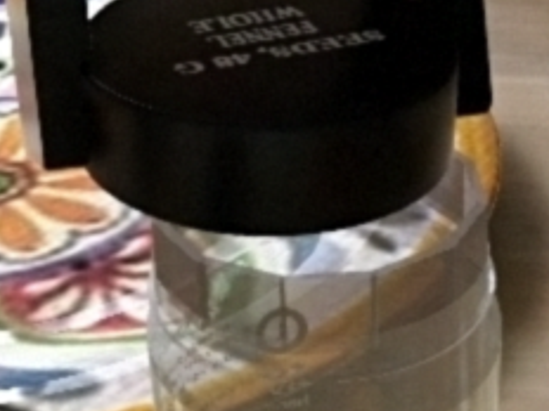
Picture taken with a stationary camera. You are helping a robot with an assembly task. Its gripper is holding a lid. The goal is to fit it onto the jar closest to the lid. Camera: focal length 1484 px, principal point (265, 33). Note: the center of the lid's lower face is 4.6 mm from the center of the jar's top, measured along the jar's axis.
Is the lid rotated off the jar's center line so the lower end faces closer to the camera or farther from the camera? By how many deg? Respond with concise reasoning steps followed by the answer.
Lower end at (265, 135)
10 mm back along its center line: (266, 63)
If it were straight, that would be at (261, 62)
The difference has a component of 1.0 px closer to the camera
At about 3.35 px/mm, that's 1.0 / 3.35 = 0.3 mm
Its top leans asin(0.3 / 10) = 2° that way, so its lower end points farther from the camera
So: farther, 2°
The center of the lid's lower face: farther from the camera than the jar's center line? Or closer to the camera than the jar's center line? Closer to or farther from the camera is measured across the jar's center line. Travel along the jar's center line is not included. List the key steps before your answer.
Lower end at (265, 135), jar at (317, 190)
Gap along the axis ≈ 4.6 mm
Pushed straight on, it lands at (267, 167)
Its miss has a component of 24.9 px farther from the camera
Scale that way ≈ 3.87 px/mm
Offset = 24.9 / 3.87 = 6.4 mm
So: farther
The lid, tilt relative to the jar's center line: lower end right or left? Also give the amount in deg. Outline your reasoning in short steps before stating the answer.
Lower end at (265, 135)
10 mm back along its center line: (266, 63)
If it were straight, that would be at (261, 62)
The difference has a component of 5.0 px right
At about 8.15 px/mm, that's 5.0 / 8.15 = 0.6 mm
Its top leans asin(0.6 / 10) = 3° that way, so its lower end points left
So: left, 3°
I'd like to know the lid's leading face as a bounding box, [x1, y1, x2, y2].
[77, 53, 453, 238]
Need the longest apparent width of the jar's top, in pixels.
335 px
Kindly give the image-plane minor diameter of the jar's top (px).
164 px
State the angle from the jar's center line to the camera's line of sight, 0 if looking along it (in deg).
61°
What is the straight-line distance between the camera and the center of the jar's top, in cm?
18.3 cm
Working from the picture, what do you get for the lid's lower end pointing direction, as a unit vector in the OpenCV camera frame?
[-0.01, 0.91, 0.42]
